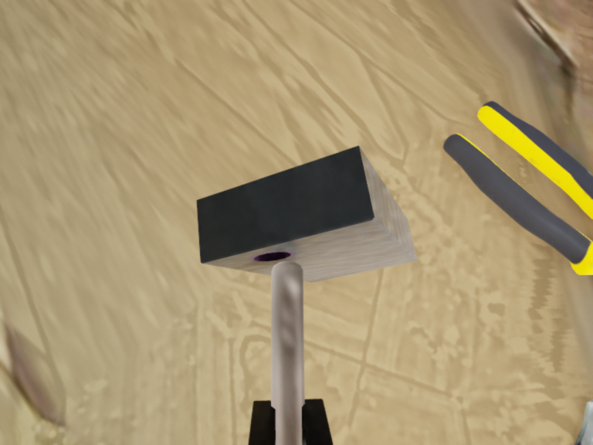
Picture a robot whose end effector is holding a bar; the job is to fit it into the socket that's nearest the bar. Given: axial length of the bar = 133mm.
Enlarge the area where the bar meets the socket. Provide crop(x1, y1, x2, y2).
crop(220, 240, 370, 390)
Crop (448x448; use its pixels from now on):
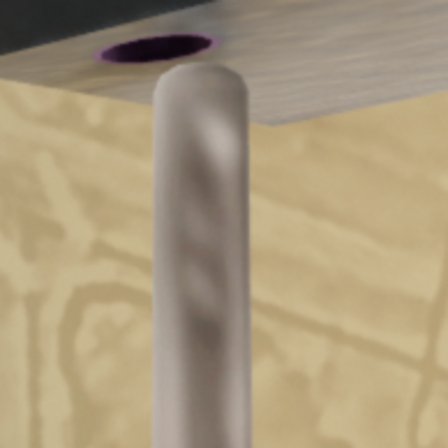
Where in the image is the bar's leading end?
(199, 61)
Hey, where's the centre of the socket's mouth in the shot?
(156, 49)
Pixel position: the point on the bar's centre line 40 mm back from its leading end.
(204, 393)
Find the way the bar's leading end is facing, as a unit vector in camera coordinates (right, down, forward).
[-0.02, -0.98, 0.19]
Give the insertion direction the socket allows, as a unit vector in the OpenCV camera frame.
[-0.14, -0.95, 0.29]
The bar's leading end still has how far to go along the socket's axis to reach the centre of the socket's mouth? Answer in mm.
1.9 mm
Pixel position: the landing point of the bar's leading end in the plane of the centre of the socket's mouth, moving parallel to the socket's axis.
(197, 47)
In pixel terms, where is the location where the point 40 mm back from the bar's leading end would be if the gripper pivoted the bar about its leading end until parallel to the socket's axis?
(245, 395)
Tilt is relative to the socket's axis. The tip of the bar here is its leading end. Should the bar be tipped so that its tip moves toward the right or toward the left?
Its tip should move toward the left.
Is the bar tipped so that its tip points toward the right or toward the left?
Its tip points toward the right.
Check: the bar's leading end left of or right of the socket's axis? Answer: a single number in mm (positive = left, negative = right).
-5.2
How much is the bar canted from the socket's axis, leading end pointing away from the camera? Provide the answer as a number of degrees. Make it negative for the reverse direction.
-7
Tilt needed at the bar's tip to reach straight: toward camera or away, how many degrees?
Away, 7°
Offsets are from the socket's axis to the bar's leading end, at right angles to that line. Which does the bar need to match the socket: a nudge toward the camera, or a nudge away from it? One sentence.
It needs a nudge toward the camera.
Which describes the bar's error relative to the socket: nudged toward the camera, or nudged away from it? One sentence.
It's nudged away from the camera.
